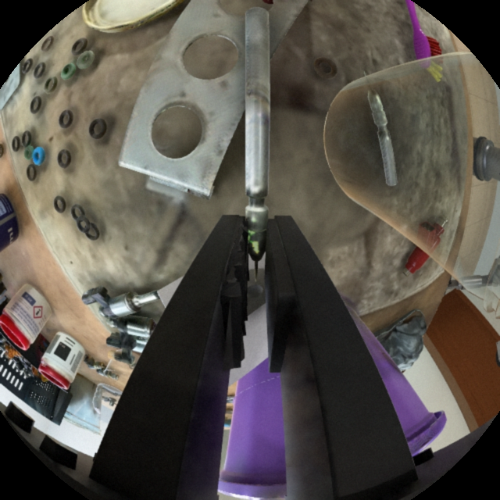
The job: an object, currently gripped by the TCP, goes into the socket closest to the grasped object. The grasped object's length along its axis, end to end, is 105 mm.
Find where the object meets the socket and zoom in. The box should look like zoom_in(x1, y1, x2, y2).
zoom_in(200, 220, 300, 320)
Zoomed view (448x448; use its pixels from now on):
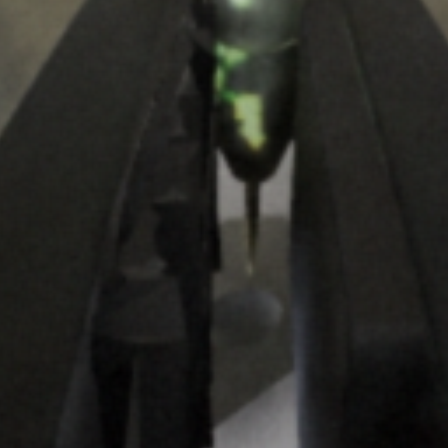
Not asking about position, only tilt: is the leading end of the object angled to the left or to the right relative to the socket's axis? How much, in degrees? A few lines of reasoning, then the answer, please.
Leading end at (251, 277)
20 mm back along its center line: (254, 90)
If it were straight, that would be at (202, 96)
The difference has a component of 51.6 px to the right
At about 12.0 px/mm, that's 51.6 / 12.0 = 4.3 mm
Its tail end leans asin(4.3 / 20) = 12° that way, so its leading end points to the left
=> Left, 12°
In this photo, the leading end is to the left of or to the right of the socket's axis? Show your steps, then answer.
Leading end at (251, 277), socket at (239, 317)
Gap along the axis ≈ 3.0 mm
Pushed straight in, it lands at (257, 300)
Its miss has a component of 21.4 px to the right
Scale that way ≈ 10.41 px/mm
Offset = 21.4 / 10.41 = 2.1 mm
=> Right
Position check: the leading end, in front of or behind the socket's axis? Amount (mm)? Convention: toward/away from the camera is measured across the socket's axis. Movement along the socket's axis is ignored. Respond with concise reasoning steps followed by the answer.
Leading end at (251, 277), socket at (239, 317)
Gap along the axis ≈ 3.0 mm
Pushed straight in, it lands at (257, 300)
Its miss has a component of 11.9 px away from the viewer
Scale that way ≈ 6.75 px/mm
Offset = 11.9 / 6.75 = 1.8 mm
=> Behind, 1.8 mm
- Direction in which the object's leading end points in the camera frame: [0.00, 0.86, 0.50]
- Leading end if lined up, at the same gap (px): (233, 294)
